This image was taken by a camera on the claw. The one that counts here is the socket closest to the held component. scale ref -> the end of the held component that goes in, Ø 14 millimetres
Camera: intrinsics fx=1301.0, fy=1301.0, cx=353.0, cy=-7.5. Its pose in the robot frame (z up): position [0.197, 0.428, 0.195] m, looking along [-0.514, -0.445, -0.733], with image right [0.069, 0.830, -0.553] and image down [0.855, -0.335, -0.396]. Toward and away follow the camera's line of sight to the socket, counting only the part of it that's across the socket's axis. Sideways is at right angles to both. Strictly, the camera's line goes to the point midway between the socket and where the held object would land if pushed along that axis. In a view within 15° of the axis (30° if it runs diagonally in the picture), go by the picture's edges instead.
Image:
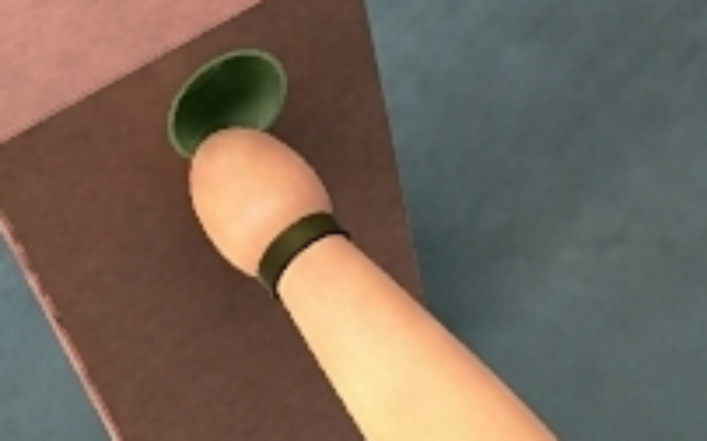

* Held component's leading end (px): (211, 143)
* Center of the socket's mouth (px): (228, 106)
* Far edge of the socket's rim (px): (254, 138)
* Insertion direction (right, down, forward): [-0.54, -0.49, 0.68]
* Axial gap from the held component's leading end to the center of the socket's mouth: 0.7 mm
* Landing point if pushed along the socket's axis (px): (209, 140)
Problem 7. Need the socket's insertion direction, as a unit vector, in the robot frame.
[-0.81, -0.59, 0.00]
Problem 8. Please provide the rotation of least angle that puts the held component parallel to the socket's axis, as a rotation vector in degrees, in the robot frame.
[6, -8, 3]
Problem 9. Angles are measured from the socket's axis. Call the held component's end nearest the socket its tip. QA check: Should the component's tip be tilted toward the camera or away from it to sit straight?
The tip should be tilted 10° away from the camera.
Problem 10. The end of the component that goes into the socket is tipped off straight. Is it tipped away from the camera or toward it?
toward
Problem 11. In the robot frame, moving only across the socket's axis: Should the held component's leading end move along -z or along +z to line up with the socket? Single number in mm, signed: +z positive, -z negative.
1.1
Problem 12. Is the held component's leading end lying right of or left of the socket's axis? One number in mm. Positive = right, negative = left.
-4.3
